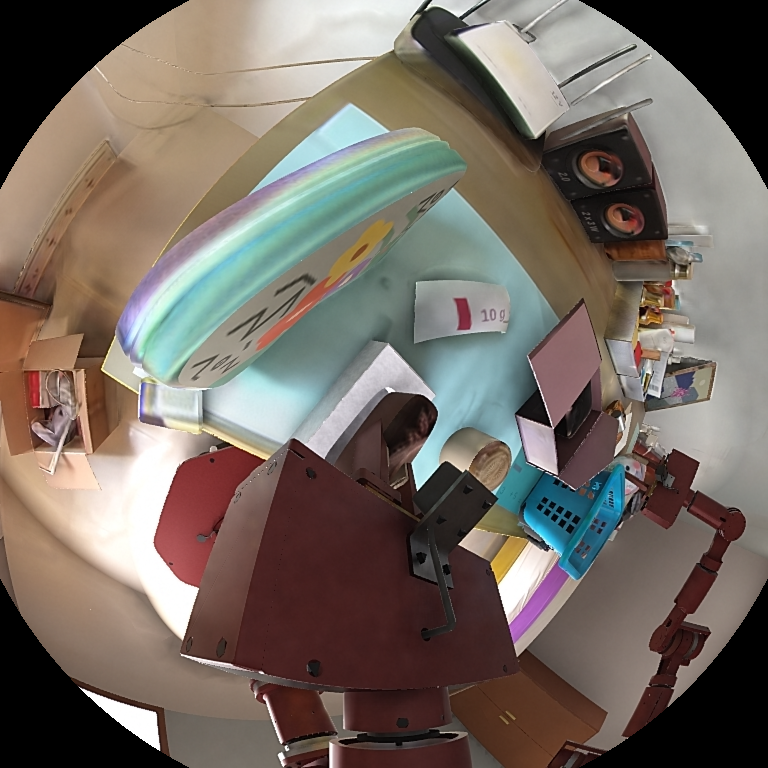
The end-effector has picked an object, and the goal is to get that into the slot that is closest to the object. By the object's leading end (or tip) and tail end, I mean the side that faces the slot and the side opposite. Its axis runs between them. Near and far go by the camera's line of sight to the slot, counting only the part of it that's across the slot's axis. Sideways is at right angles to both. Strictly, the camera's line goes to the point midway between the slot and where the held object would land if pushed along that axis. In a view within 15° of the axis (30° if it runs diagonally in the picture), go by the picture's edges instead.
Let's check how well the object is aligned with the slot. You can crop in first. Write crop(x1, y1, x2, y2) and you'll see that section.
crop(280, 350, 440, 510)
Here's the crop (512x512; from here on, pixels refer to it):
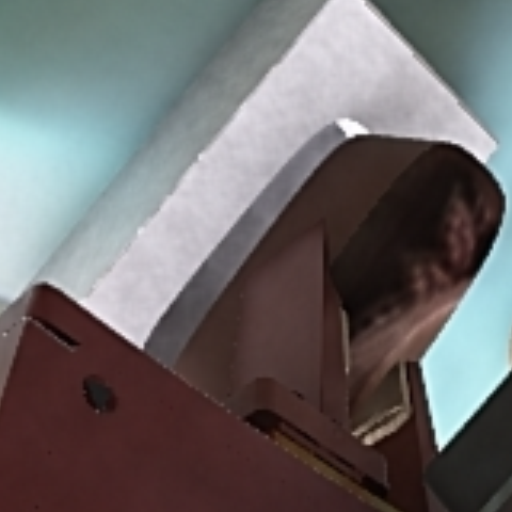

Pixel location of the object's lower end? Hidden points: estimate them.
x=294, y=288

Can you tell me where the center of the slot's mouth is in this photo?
x=267, y=268

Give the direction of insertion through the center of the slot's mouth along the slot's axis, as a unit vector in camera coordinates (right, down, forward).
[-0.45, -0.20, 0.87]

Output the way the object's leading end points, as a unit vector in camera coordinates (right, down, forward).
[-0.43, -0.03, 0.90]

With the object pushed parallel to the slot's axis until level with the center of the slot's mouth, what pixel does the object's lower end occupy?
x=275, y=271

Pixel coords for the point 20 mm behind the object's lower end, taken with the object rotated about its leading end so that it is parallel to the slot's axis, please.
x=334, y=322

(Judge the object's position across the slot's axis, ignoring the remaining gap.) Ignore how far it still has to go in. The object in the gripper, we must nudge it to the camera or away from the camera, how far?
To the camera, 2.1 mm.

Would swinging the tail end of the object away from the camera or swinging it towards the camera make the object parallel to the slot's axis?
away

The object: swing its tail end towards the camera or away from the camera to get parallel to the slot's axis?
away
